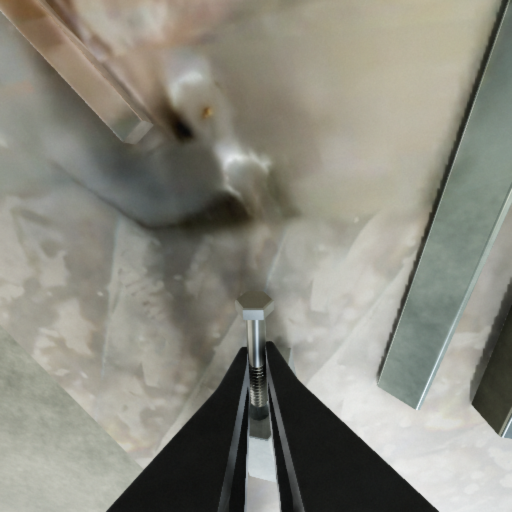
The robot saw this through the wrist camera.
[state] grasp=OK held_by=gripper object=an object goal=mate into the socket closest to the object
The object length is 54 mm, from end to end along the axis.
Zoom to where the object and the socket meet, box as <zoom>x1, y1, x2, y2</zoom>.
<zoom>200, 330, 310, 440</zoom>
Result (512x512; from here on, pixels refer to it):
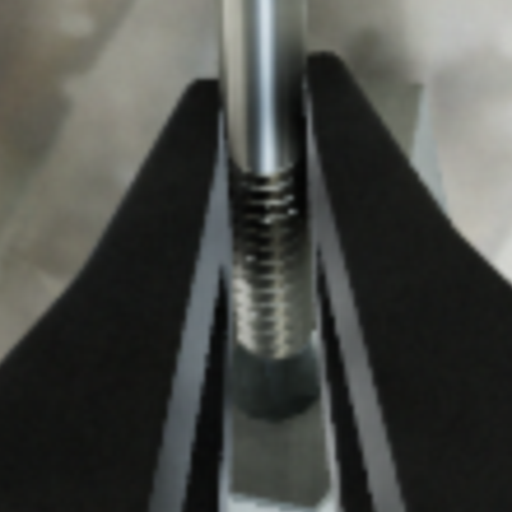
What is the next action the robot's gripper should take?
Tilt the object's tail end 9 degrees left and 4 degrees farther from the camera, pivoting on its leading end. Move the object 1.9 mm closer to the camera. Then push it straight in.
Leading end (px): [275, 328]
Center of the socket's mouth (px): [278, 369]
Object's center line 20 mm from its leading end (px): [267, 174]
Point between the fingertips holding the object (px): [265, 121]
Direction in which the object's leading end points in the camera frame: [0.04, 0.93, 0.37]
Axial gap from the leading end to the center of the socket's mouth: 3.0 mm
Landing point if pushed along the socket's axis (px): [281, 350]
